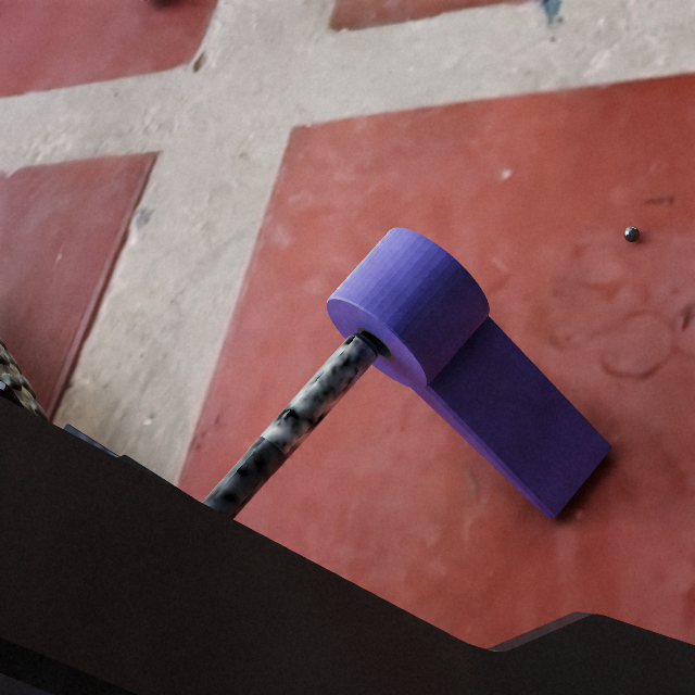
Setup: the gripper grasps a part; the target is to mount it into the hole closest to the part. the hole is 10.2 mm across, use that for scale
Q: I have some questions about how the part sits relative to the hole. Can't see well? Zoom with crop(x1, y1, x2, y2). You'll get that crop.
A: crop(270, 290, 400, 420)
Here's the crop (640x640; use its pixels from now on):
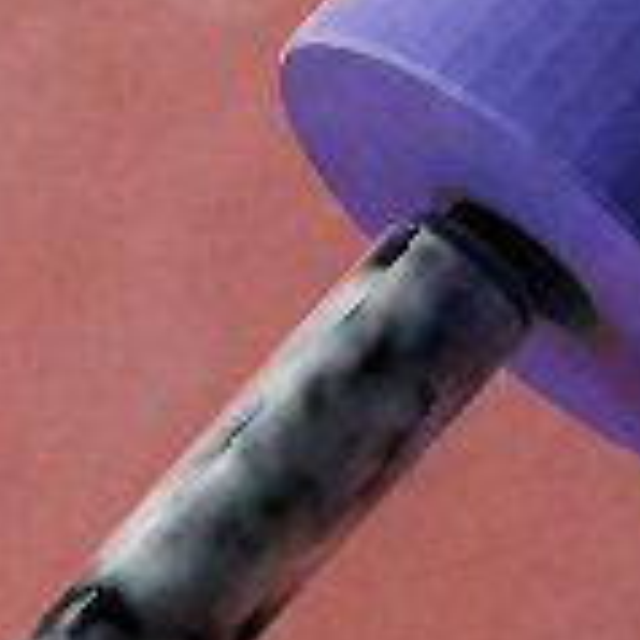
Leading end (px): (477, 261)
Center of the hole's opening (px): (523, 267)
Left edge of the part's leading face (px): (411, 203)
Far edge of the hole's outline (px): (504, 288)
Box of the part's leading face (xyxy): [411, 201, 544, 320]
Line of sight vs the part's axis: 73°
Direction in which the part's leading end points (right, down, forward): [0.64, -0.71, 0.29]
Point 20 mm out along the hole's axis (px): (279, 542)
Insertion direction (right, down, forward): [0.64, -0.72, 0.28]
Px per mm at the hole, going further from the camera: 5.5
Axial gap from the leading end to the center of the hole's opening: 1 mm
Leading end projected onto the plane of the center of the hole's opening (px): (491, 245)
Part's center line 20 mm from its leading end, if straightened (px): (232, 535)
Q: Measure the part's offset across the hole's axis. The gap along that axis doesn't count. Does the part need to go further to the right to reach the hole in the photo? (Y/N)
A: Y
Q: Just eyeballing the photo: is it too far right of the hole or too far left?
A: It's too far left.
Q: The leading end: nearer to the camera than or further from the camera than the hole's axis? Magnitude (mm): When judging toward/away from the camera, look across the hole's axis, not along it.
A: Further, 1 mm
